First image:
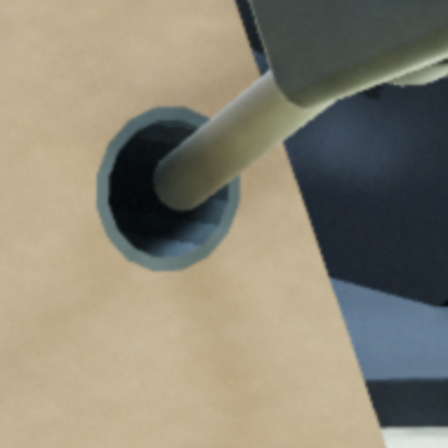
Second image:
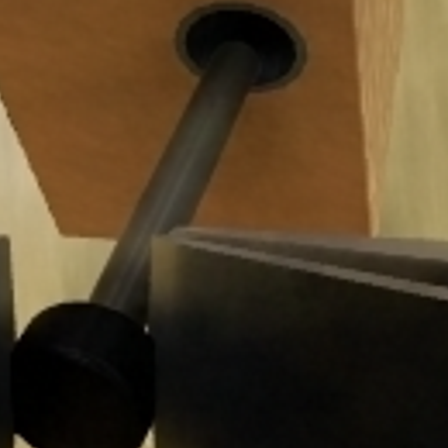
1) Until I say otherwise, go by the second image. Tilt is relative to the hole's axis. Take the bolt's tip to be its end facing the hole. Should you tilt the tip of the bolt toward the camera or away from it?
toward

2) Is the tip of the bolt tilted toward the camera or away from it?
away

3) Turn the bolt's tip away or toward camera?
toward

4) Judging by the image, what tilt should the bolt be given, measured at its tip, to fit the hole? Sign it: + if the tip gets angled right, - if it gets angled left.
-6.5°
